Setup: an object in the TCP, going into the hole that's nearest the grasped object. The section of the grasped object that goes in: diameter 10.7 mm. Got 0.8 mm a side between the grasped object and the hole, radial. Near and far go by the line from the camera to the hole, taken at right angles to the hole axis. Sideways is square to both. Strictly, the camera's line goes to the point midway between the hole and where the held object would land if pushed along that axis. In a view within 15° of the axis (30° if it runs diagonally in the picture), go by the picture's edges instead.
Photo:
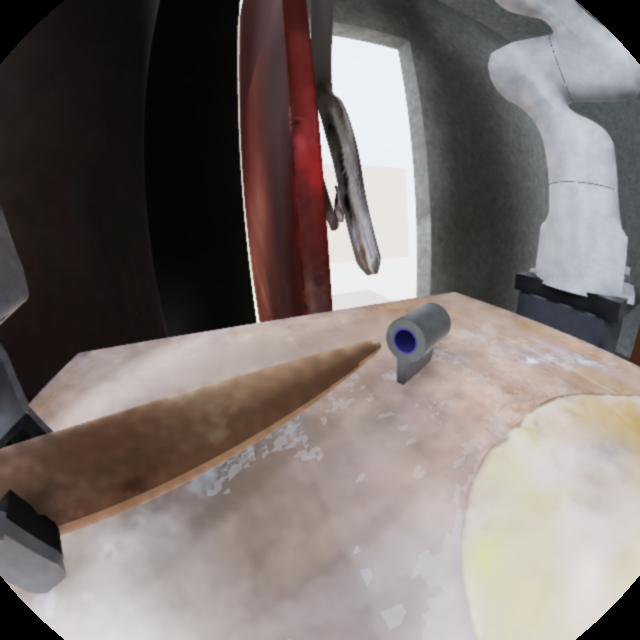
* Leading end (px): (377, 344)
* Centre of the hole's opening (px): (405, 341)
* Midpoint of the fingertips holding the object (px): (50, 508)
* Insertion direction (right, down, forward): [0.71, -0.27, 0.65]
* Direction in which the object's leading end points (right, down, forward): [0.72, -0.24, 0.65]
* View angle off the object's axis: 41°
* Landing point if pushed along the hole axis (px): (395, 333)
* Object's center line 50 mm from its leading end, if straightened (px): (297, 390)
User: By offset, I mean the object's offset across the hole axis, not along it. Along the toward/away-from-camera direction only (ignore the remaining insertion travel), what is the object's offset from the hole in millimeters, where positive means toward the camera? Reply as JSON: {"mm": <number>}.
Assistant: {"mm": -2.4}
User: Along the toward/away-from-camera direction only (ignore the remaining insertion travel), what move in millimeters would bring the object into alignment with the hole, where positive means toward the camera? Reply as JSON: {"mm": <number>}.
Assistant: {"mm": 2.4}
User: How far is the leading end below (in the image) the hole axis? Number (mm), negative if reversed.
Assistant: -6.1
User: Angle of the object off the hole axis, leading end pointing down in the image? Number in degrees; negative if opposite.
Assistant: +2
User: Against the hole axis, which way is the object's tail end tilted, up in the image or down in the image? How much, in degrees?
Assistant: Up, 2°
